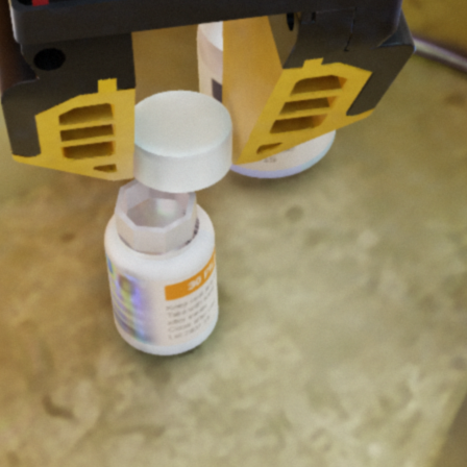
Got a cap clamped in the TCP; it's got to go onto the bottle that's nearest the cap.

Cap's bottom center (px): (179, 159)
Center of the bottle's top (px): (155, 202)
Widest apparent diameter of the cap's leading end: 106 px
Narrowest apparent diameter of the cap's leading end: 67 px
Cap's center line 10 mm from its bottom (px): (178, 125)
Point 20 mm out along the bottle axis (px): (150, 141)
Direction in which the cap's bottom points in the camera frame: [0.05, 0.73, 0.68]
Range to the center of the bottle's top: 36.8 cm
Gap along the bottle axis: 5.1 mm
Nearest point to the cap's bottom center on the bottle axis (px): (154, 187)
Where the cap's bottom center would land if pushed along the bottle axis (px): (180, 174)

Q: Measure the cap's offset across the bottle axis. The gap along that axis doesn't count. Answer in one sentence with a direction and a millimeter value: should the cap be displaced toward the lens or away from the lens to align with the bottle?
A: It should be displaced 7.9 mm toward the lens.

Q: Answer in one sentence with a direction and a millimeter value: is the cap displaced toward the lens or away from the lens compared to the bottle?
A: It is displaced 7.9 mm away from the lens.

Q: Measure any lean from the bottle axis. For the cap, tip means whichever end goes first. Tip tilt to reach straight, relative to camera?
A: 7° away from the camera.
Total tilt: 7°
